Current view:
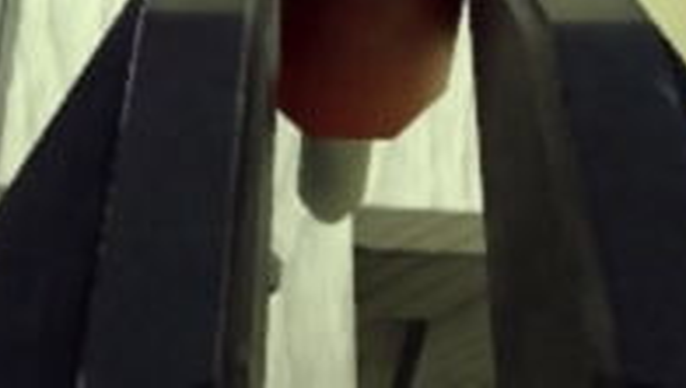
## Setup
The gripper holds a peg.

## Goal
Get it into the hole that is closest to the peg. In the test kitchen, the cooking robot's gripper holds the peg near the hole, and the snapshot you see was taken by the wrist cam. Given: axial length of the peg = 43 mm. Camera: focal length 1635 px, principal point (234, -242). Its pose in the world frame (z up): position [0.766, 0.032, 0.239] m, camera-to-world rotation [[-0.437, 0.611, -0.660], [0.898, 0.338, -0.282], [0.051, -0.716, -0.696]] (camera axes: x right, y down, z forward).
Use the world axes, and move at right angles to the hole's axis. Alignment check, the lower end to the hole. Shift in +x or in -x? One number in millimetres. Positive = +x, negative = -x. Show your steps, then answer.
Move right ≈ -6.7 mm, along [-0.30, 0.95, 0.00]
Move away from the camera ≈ 9.9 mm, along [-0.95, -0.30, 0.00]
x: -6.7 × -0.3 + 9.9 × -0.95 = -7.4 mm
Answer: -7.4
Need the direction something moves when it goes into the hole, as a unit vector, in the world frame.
[0.00, 0.00, -1.00]
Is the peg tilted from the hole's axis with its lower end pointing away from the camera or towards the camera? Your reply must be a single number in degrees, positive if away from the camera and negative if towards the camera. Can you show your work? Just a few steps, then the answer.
Lower end at (328, 210)
20 mm back along its center line: (344, 79)
If it were straight, that would be at (351, 78)
The difference has a component of 2.7 px towards the camera
At about 10.48 px/mm, that's 2.7 / 10.48 = 0.3 mm
Its back end leans asin(0.3 / 20) = 1° that way, so its lower end points away from the camera
Answer: +1
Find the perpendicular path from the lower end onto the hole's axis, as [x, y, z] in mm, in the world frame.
[-7.4, -9.3, 0.0]
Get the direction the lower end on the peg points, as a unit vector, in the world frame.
[-0.02, 0.02, -1.00]
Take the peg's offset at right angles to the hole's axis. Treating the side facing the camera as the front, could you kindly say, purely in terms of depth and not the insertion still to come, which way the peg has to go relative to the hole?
Toward the back
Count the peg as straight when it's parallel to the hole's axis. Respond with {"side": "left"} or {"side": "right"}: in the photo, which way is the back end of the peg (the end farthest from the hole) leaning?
{"side": "left"}
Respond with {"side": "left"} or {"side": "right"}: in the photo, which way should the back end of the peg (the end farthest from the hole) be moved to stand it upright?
{"side": "right"}
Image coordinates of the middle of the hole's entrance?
(249, 266)
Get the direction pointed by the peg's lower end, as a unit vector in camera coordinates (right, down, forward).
[-0.02, 0.71, 0.70]
